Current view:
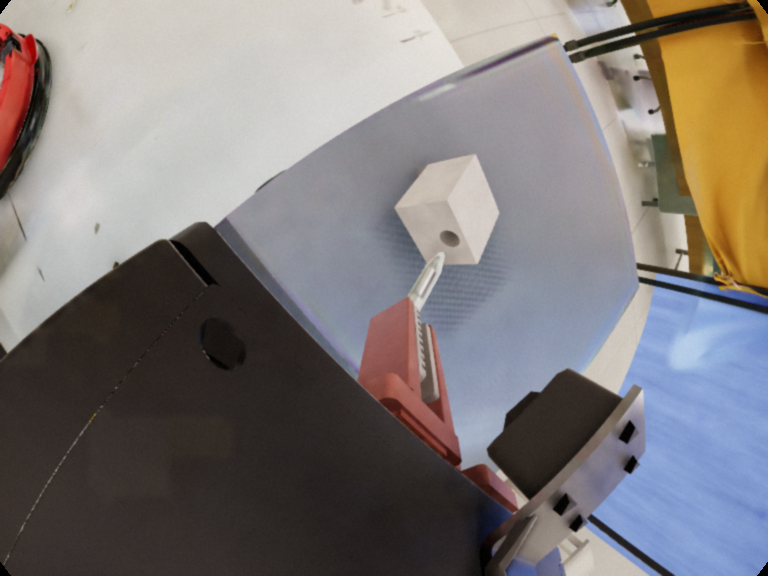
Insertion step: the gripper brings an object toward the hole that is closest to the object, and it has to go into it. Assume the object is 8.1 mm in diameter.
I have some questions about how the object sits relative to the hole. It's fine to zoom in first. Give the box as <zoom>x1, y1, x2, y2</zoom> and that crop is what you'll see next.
<zoom>390, 200, 490, 300</zoom>
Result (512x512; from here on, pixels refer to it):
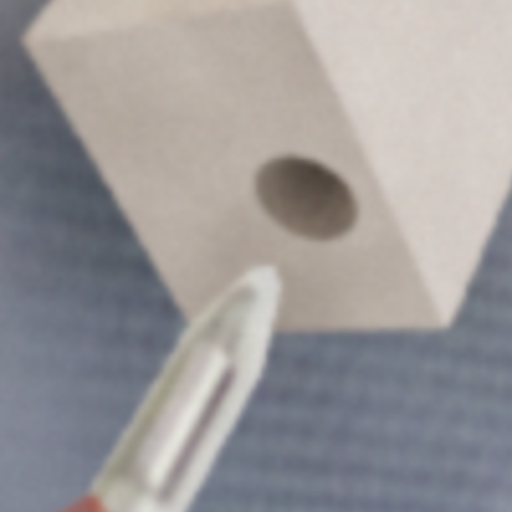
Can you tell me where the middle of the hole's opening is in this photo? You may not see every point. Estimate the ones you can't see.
(305, 198)
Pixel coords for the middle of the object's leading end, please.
(270, 269)
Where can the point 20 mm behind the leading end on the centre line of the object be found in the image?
(195, 400)
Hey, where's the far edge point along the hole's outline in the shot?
(288, 230)
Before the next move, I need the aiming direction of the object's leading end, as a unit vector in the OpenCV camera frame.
[0.46, -0.67, 0.58]
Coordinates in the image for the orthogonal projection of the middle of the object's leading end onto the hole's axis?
(285, 236)
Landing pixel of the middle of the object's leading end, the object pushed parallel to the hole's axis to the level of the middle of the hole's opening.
(290, 232)
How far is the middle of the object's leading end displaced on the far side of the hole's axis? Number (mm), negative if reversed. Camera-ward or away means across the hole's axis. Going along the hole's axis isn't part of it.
+5.6
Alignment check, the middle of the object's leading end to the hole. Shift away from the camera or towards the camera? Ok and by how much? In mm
5.6 mm towards
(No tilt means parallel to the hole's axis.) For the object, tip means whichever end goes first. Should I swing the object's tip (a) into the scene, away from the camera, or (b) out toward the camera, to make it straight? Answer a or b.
b
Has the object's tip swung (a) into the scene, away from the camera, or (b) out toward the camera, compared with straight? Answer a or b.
a
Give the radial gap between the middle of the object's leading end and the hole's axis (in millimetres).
5.6
